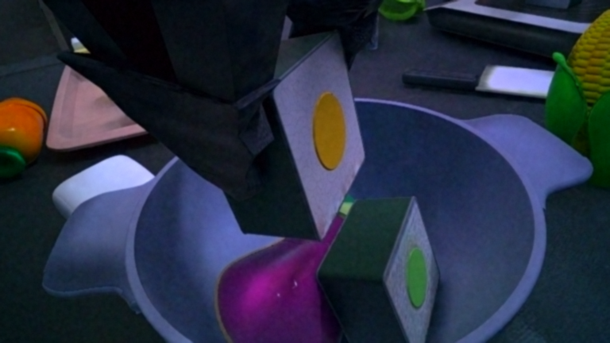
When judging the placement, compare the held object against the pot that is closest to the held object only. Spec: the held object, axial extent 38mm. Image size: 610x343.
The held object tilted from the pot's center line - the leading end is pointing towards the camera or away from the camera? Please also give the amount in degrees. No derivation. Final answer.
Towards, 5.3°
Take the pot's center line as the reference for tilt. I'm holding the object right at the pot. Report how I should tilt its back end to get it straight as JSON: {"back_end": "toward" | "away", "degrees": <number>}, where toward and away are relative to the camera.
{"back_end": "toward", "degrees": 5.3}
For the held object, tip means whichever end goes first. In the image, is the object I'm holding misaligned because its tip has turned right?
Yes
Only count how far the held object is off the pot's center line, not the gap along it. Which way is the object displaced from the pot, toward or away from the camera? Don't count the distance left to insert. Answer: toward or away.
toward
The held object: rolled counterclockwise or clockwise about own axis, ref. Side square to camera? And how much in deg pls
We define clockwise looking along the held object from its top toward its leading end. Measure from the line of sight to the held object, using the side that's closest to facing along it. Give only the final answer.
Clockwise, 33.2°
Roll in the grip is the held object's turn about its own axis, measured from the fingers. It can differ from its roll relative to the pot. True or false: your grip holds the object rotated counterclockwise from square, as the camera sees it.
True
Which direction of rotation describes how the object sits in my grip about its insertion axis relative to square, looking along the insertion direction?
Counterclockwise
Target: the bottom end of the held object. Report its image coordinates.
(310, 194)
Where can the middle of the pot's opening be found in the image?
(324, 186)
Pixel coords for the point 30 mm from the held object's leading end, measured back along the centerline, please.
(278, 92)
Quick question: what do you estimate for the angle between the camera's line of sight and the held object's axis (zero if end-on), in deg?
56.4°
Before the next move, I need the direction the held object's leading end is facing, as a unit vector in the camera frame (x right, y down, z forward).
[0.26, 0.83, 0.50]
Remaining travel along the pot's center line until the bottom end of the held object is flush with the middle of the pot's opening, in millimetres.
5.1 mm
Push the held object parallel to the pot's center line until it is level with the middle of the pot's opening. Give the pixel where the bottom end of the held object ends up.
(312, 208)
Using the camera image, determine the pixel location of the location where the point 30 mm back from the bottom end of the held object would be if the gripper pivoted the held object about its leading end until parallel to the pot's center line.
(298, 93)
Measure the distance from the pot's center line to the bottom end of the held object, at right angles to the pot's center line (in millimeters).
10.2 mm
